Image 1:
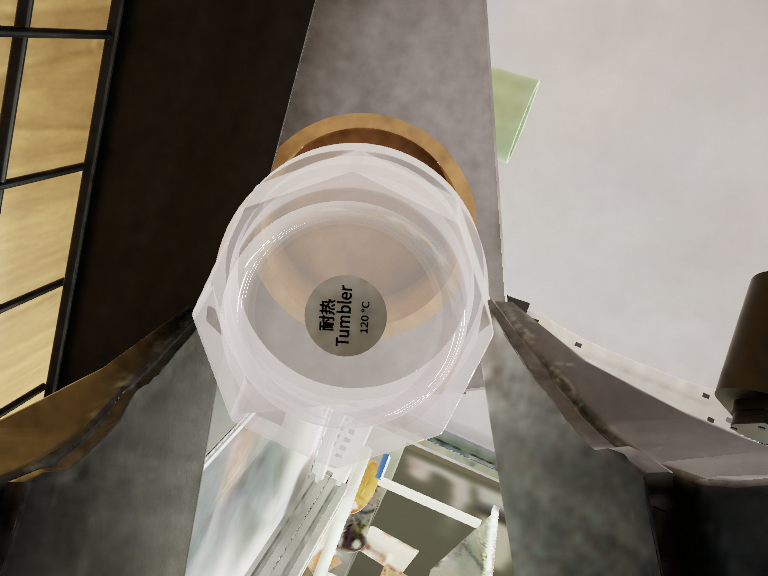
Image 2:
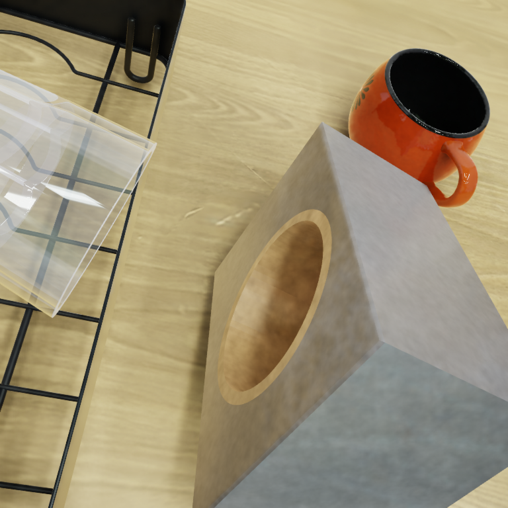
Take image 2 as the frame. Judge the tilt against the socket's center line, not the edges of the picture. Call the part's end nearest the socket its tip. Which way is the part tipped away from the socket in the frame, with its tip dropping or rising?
dropping

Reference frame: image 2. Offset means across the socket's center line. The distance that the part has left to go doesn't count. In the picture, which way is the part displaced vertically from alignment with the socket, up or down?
Down

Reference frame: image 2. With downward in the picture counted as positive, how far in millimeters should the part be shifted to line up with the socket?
-0.9 mm

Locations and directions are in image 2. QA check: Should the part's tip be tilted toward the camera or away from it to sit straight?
The tip should be tilted 5° away from the camera.
